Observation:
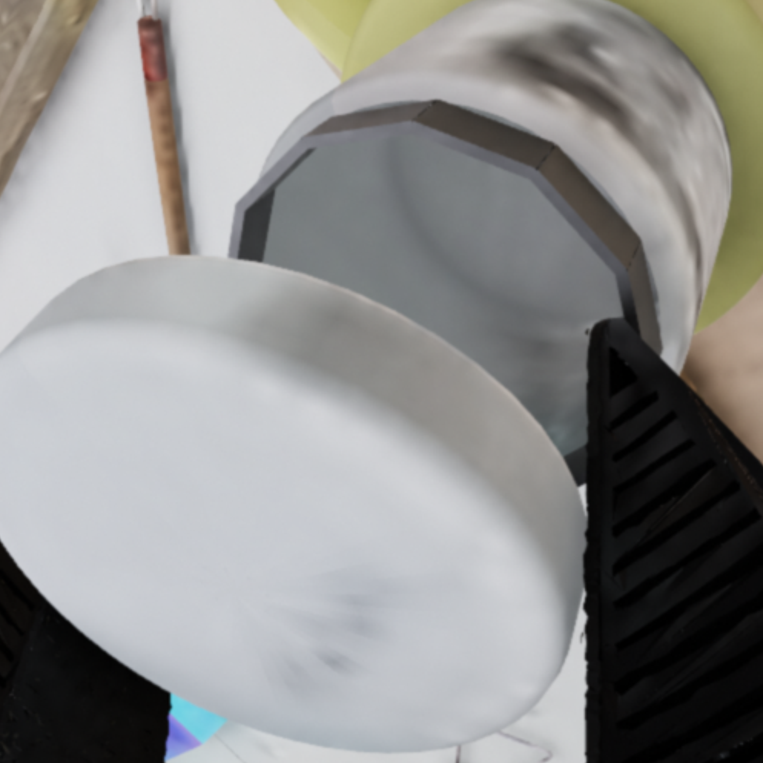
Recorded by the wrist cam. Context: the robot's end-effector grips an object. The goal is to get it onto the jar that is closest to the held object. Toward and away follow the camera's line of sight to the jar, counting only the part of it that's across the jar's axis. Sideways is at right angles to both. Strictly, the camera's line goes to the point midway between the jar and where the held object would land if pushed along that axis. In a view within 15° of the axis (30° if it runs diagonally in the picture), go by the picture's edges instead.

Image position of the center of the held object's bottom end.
(280, 508)

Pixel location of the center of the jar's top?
(418, 340)

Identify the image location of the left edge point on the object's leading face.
(26, 339)

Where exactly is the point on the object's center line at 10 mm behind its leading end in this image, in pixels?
(237, 583)

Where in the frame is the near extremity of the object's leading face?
(428, 328)

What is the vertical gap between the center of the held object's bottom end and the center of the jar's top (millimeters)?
26.6

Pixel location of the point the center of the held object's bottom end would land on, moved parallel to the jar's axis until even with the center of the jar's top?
(396, 367)

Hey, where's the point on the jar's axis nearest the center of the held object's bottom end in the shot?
(302, 482)

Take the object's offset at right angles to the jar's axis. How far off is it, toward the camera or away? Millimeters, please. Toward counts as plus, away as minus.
-5.4 mm

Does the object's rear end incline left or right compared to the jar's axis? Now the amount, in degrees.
9 deg right

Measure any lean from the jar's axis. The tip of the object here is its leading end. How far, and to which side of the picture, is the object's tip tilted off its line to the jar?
9° to the left

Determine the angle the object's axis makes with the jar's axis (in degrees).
9
